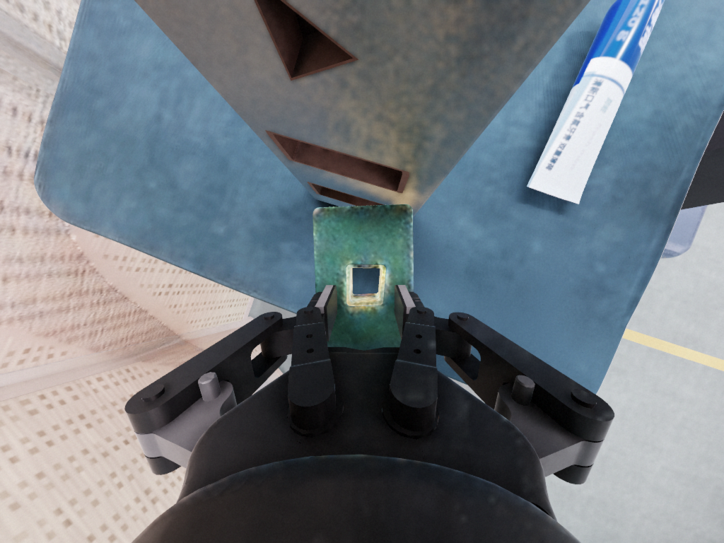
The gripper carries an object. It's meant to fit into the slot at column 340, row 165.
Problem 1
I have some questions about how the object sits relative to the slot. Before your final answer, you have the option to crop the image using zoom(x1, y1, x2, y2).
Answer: zoom(210, 70, 600, 460)
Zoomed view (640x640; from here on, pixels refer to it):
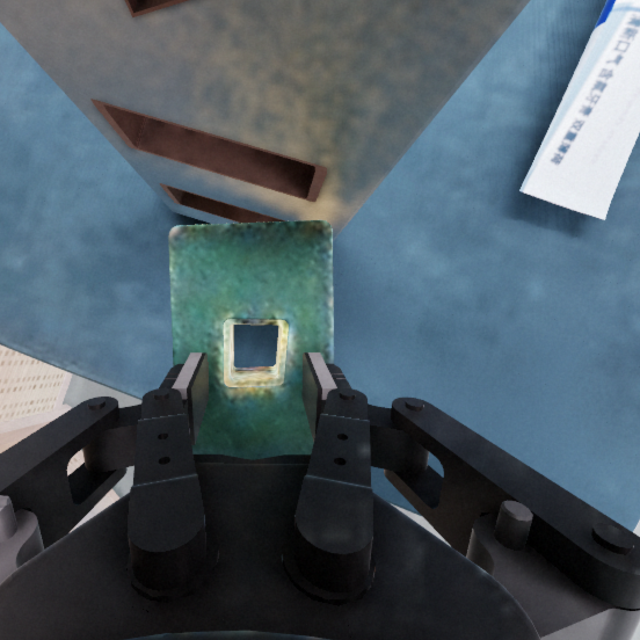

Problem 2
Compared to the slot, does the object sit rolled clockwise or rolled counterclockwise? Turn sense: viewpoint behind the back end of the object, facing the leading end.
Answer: Clockwise

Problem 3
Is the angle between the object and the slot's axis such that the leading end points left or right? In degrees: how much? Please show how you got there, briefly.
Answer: Leading end at x=250, y=225
50 mm back along its center line: x=253, y=334
If it were straight, that would be at x=218, y=330
The difference has a component of 35.3 px right
At about 2.13 px/mm, that's 35.3 / 2.13 = 16.6 mm
Its back end leans asin(16.6 / 50) = 19° that way, so its leading end points left
Answer: Left, 19°

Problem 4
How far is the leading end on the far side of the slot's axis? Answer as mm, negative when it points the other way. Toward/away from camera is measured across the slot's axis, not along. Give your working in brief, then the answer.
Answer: Leading end at x=250, y=225, slot at x=214, y=156
Gap along the axis ≈ 12.5 mm
Pushed straight in, it lands at x=259, y=199
Its miss has a component of 24.5 px farther from the camera
Scale that way ≈ 0.84 px/mm
Offset = 24.5 / 0.84 = 29.2 mm
Answer: 29.2

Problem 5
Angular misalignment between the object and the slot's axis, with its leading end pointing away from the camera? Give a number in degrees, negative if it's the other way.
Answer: -2

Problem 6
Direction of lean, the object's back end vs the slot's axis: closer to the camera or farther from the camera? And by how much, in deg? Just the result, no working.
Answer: Farther, 2°
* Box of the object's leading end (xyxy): [171, 218, 330, 232]
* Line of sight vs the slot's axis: 70°
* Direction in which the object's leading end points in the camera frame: [-0.02, -0.99, -0.14]
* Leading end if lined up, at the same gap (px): x=204, y=189
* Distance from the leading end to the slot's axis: 36.6 mm
